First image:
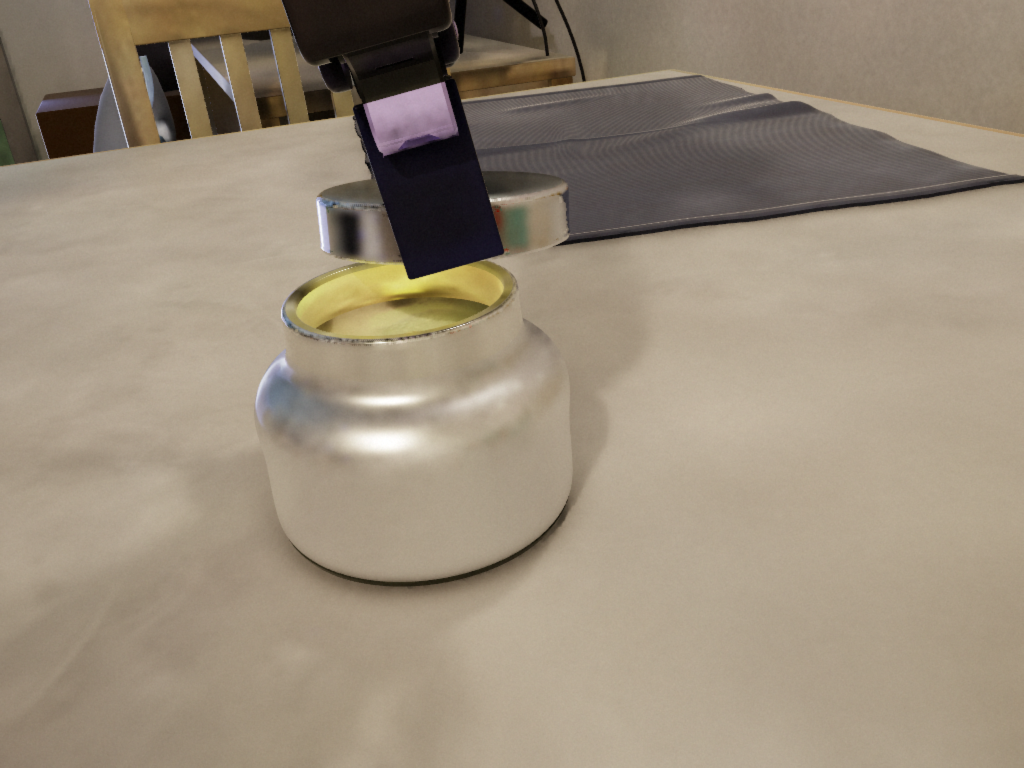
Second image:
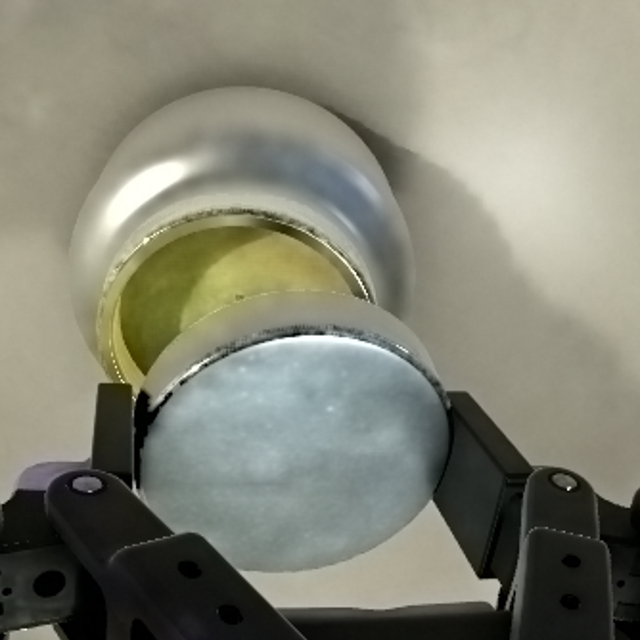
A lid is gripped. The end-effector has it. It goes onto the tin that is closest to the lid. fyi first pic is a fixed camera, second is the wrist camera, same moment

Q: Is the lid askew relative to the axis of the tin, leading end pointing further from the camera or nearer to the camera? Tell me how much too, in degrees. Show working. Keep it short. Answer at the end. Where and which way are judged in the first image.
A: Leading end at (446, 238)
10 mm back along its center line: (443, 199)
If it were straight, that would be at (442, 200)
The difference has a component of 1.3 px further from the camera
At about 1.06 px/mm, that's 1.3 / 1.06 = 1.2 mm
Its rear end leans asin(1.2 / 10) = 7° that way, so its leading end points nearer to the camera
=> nearer, 7°

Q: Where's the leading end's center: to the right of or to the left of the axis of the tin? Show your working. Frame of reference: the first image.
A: Leading end at (446, 238), tin at (400, 291)
Gap along the axis ≈ 8.6 mm
Pushed straight on, it lands at (449, 270)
Its miss has a component of 51.9 px to the right
Scale that way ≈ 3.93 px/mm
Offset = 51.9 / 3.93 = 13.2 mm
=> right

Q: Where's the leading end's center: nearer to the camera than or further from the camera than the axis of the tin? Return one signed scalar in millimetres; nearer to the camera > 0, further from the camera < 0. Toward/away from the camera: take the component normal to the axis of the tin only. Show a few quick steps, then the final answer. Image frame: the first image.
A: The first image: leading end at (446, 238), tin at (400, 291)
The second image: leading end at (288, 424), tin at (237, 344)
Let g be the gap along the axis, d the offset away from the first image's camera, and s the offset to the right in the first image
s ≈ 13.2 mm
In the first image it looks 11.9 mm out along the axis: 0.94 g + 0.35 d - 0.01 s = 11.9
In the second image it looks 11.7 mm across the axis (right is positive): 1.0 d + 0.01 s = 11.7
Solving: g = 8.5 mm, d = 11.6 mm
=> -11.6

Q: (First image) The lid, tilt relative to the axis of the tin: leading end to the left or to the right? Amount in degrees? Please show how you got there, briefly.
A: Leading end at (446, 238)
10 mm back along its center line: (443, 199)
If it were straight, that would be at (442, 200)
The difference has a component of 1.7 px to the right
At about 3.96 px/mm, that's 1.7 / 3.96 = 0.4 mm
Its rear end leans asin(0.4 / 10) = 2° that way, so its leading end points to the left
=> left, 2°
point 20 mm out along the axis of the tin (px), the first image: (389, 213)
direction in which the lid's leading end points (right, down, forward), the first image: [0.04, 0.94, 0.34]
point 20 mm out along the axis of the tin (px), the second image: (233, 399)
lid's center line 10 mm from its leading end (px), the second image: (295, 456)
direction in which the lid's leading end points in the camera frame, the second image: [0.02, -0.54, 0.84]
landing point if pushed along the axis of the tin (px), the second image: (288, 400)
